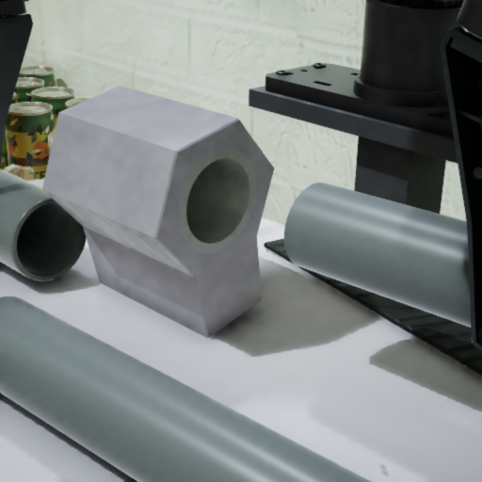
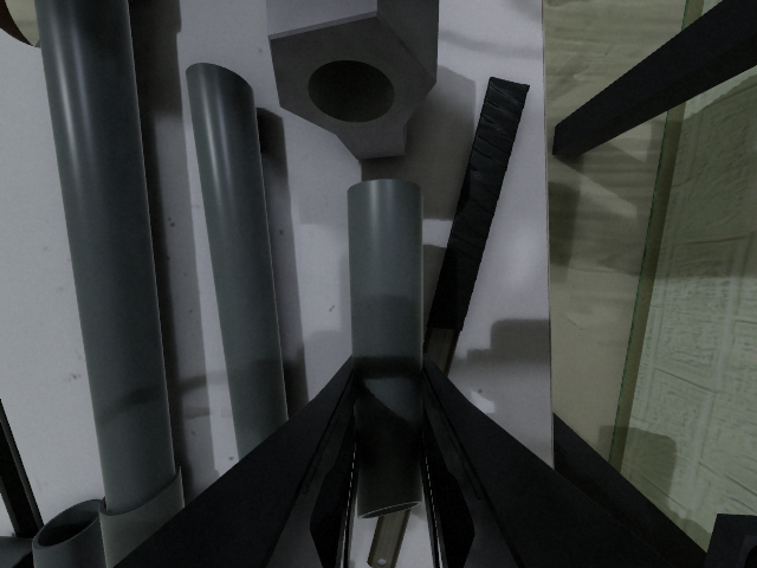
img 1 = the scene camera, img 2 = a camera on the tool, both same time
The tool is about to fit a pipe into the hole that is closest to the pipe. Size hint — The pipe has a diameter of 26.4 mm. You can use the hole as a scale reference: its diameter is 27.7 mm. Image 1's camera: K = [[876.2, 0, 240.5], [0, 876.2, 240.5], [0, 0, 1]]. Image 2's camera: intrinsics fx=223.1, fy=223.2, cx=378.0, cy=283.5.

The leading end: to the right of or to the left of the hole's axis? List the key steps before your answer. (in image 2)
Leading end at (384, 192), hole at (352, 97)
Gap along the axis ≈ 29.1 mm
Pushed straight in, it lands at (385, 101)
Its miss has a component of 32.8 px to the right
Scale that way ≈ 3.03 px/mm
Offset = 32.8 / 3.03 = 10.8 mm
Answer: right
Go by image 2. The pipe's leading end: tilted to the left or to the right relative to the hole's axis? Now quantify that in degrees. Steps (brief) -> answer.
Leading end at (384, 192)
50 mm back along its center line: (386, 330)
If it were straight, that would be at (383, 329)
The difference has a component of 2.9 px to the right
At about 2.65 px/mm, that's 2.9 / 2.65 = 1.1 mm
Its rear end leans asin(1.1 / 50) = 1° that way, so its leading end points to the left
Answer: 1 degree left
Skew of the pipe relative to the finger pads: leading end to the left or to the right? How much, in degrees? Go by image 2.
0 degrees
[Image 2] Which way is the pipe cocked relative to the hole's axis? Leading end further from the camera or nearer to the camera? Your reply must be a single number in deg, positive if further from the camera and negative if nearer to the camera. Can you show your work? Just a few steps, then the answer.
If it were straight, the pipe would be seen about 75° from end-on
It's seen about 73° from end-on
Its rear end leans 75 - 73 = 2° nearer to the camera, so its leading end points further from the camera
Answer: +2
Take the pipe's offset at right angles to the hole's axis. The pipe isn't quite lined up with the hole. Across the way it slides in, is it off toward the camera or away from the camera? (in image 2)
away
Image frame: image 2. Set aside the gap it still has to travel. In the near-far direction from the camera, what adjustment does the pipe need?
Move it nearer the camera.
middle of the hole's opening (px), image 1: (219, 201)
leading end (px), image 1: (311, 224)
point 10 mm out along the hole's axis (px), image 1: (241, 209)
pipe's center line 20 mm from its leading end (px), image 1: (366, 241)
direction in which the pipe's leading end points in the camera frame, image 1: [-0.73, -0.26, 0.63]
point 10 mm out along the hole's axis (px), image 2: (352, 130)
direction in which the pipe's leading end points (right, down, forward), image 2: [-0.02, -0.99, -0.10]
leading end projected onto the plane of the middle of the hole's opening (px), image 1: (242, 199)
